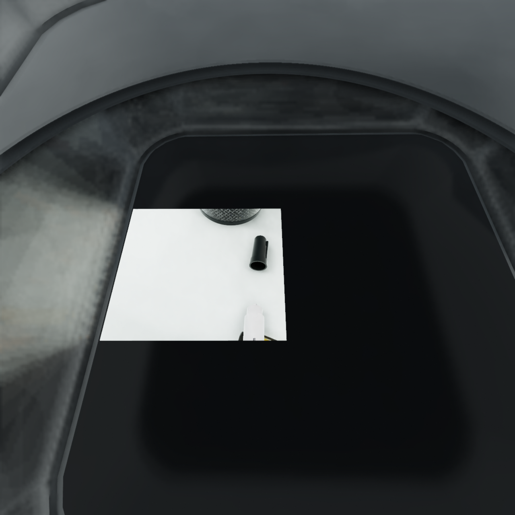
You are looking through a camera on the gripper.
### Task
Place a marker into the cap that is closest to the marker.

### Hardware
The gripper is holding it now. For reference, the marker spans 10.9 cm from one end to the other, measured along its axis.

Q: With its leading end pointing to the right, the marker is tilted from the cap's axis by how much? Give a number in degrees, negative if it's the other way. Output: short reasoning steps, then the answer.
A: Leading end at (255, 303)
20 mm back along its center line: (254, 325)
If it were straight, that would be at (253, 327)
The difference has a component of 1.2 px to the right
At about 1.28 px/mm, that's 1.2 / 1.28 = 0.9 mm
Its tail end leans asin(0.9 / 20) = 3° that way, so its leading end points to the left
Answer: -3
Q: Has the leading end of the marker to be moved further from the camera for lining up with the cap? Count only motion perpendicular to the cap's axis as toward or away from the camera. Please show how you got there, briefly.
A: Leading end at (255, 303), cap at (258, 266)
Gap along the axis ≈ 34.8 mm
Pushed straight in, it lands at (258, 268)
Its miss has a component of 3.0 px further from the camera
Scale that way ≈ 0.58 px/mm
Offset = 3.0 / 0.58 = 5.2 mm
Answer: No
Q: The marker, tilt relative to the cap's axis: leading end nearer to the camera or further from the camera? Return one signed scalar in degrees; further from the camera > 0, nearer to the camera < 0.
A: 11
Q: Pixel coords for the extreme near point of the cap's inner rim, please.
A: (258, 261)
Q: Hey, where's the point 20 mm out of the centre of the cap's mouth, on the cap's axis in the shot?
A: (256, 285)
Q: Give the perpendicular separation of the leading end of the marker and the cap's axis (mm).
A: 5.1 mm
